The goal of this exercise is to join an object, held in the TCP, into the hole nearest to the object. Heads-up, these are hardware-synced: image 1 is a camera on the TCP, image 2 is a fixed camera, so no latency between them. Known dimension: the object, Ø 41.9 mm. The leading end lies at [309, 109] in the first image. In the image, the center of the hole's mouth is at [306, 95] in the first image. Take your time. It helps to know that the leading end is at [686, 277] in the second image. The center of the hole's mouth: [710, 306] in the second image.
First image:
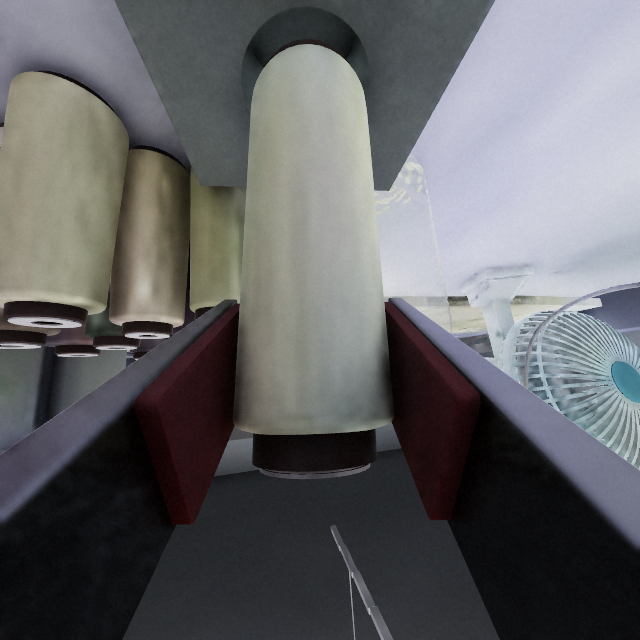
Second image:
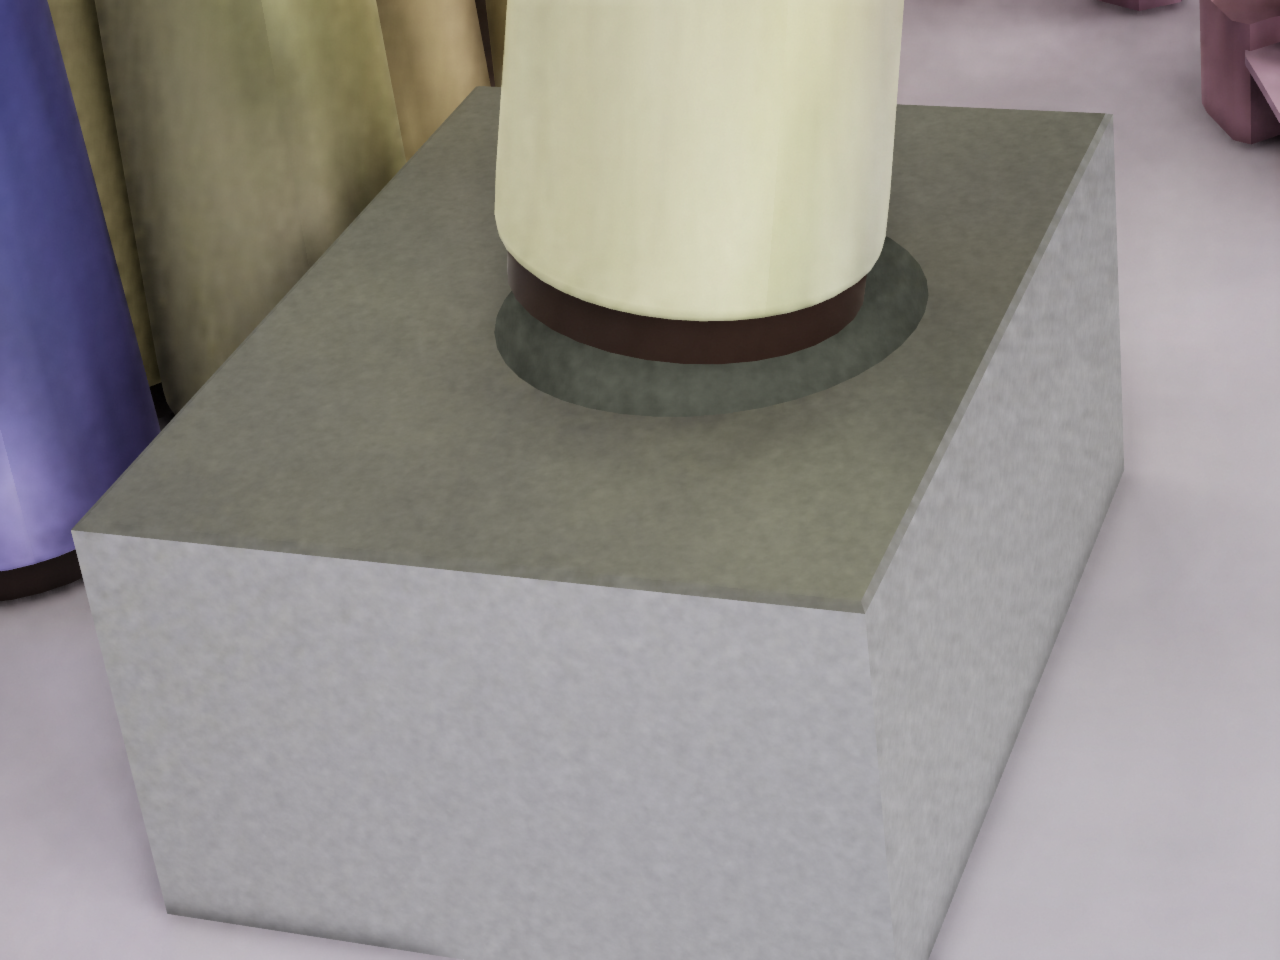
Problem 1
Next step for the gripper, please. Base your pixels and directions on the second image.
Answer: Tilt the object's back end 9° left, pivoting on its leading end. Shift the object 2.2 mm right. Then slide it straight in.

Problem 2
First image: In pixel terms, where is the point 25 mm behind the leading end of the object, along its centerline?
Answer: [310, 155]

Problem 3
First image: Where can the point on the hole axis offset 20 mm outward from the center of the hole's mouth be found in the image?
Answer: [309, 139]

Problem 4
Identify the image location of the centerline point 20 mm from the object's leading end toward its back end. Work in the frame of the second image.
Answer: [697, 107]

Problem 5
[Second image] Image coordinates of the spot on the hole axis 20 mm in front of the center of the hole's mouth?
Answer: [691, 139]

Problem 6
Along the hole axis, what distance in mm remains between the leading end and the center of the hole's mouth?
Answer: 3.9 mm

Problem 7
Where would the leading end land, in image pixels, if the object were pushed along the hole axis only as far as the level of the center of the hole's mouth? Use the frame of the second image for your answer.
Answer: [689, 308]

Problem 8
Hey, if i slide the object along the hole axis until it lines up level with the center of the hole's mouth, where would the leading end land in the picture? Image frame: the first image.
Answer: [308, 101]
